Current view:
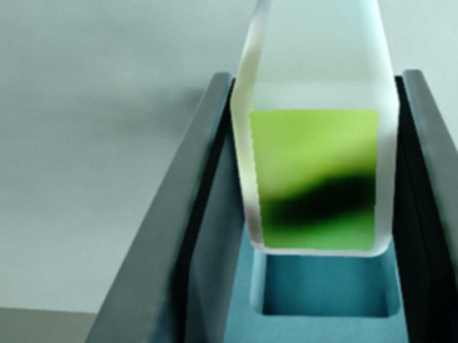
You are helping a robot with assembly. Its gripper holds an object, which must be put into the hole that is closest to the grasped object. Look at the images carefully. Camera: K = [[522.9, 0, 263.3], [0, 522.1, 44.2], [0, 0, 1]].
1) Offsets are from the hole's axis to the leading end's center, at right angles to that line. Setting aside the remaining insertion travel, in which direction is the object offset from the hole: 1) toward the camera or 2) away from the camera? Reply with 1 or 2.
1

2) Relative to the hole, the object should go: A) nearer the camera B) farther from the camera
B

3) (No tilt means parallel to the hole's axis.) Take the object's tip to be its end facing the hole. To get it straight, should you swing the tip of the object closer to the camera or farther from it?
farther

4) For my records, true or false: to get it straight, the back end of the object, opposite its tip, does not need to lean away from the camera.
True

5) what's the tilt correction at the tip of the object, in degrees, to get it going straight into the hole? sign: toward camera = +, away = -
-3°
